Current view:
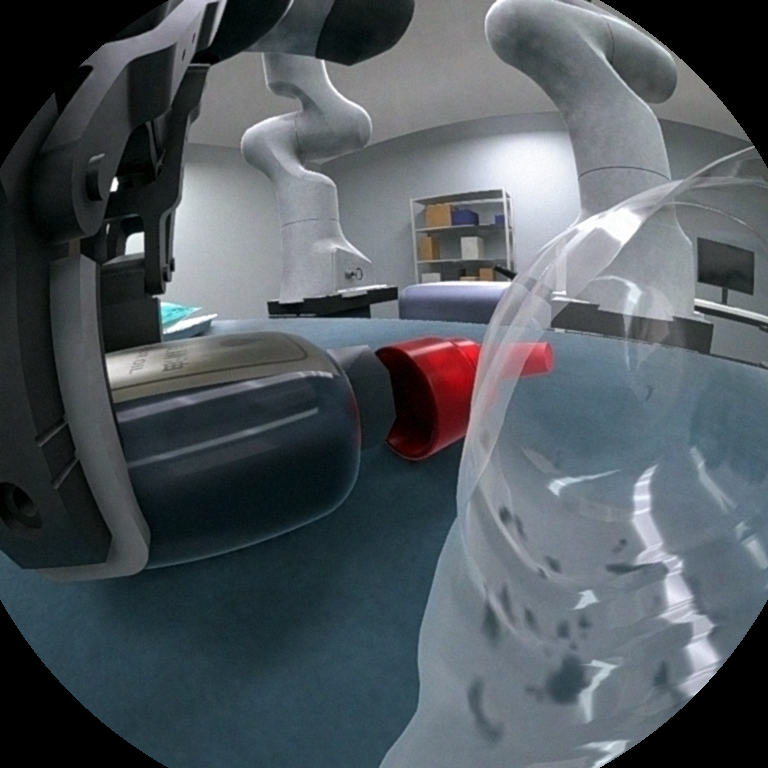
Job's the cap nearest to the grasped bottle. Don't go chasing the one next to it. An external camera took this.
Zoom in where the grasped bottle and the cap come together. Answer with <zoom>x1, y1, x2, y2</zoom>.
<zoom>110, 130, 570, 590</zoom>
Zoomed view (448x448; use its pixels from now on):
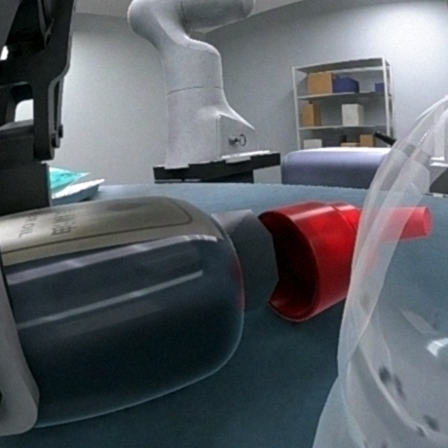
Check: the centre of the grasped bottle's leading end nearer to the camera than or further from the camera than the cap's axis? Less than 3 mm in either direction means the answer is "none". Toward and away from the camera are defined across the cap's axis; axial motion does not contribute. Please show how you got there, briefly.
Leading end at [248, 258], cap at [278, 267]
Gap along the axis ≈ 7.7 mm
Pushed straight in, it lands at [271, 250]
Its miss has a component of 1.1 px further from the camera
Scale that way ≈ 2.05 px/mm
Offset = 1.1 / 2.05 = 0.5 mm
Answer: none
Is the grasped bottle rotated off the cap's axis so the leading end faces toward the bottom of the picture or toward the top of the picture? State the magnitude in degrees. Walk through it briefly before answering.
Leading end at [248, 258]
50 mm back along its center line: [46, 300]
If it were straight, that would be at [52, 320]
The difference has a component of 20.8 px toward the top of the picture
At about 4.81 px/mm, that's 20.8 / 4.81 = 4.3 mm
Its tail end leans asin(4.3 / 50) = 5° that way, so its leading end points toward the bottom of the picture
Answer: Down, 5°
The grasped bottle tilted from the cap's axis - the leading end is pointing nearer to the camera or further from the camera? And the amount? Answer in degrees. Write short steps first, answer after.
If it were straight, the grasped bottle would be seen about 61° from end-on
It's seen about 60° from end-on
Its tail end leans 61 - 60 = 1° nearer to the camera, so its leading end points further from the camera
Answer: Further, 1°
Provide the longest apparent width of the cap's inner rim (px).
101 px
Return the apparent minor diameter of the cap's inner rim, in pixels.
58 px
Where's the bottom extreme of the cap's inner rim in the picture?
[295, 315]
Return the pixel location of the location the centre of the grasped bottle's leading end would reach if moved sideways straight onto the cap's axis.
[255, 276]
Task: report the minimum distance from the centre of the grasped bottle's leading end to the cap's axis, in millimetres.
5.1 mm
